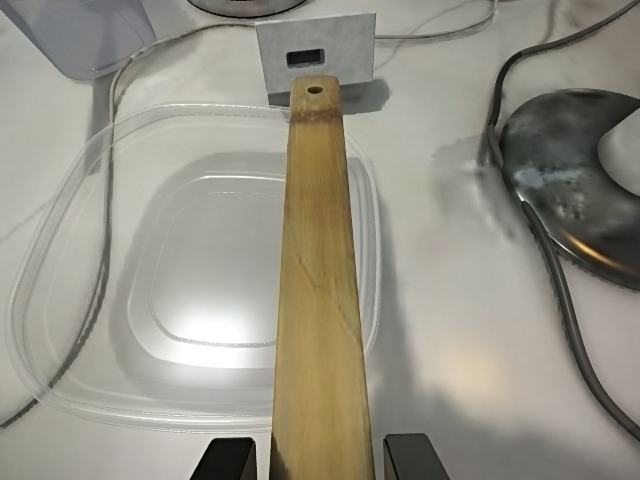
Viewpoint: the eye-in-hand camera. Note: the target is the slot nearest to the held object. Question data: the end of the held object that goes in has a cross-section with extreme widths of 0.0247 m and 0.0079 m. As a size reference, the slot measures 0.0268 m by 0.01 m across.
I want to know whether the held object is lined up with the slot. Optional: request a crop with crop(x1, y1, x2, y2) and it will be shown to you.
crop(290, 0, 450, 160)
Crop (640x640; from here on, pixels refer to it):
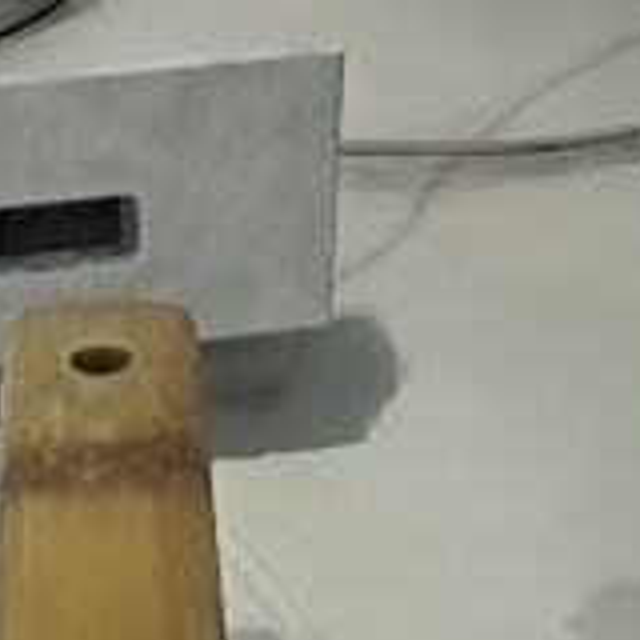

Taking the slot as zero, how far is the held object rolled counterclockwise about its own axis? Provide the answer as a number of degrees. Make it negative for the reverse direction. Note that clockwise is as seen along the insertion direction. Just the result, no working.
-1

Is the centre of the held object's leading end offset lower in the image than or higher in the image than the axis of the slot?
Lower

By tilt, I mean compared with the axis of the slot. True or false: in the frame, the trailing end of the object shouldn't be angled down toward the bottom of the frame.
True

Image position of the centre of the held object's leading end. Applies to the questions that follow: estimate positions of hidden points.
(100, 324)

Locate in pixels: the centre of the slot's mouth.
(63, 236)

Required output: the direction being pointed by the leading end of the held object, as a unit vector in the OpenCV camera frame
[-0.02, -0.80, 0.60]

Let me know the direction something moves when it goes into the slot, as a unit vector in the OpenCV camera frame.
[-0.19, -0.65, 0.74]

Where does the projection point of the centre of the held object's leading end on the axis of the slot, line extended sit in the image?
(126, 304)

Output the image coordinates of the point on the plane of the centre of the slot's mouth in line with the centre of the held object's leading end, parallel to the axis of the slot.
(43, 251)

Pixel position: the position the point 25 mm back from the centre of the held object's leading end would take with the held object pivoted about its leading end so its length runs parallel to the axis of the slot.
(136, 370)
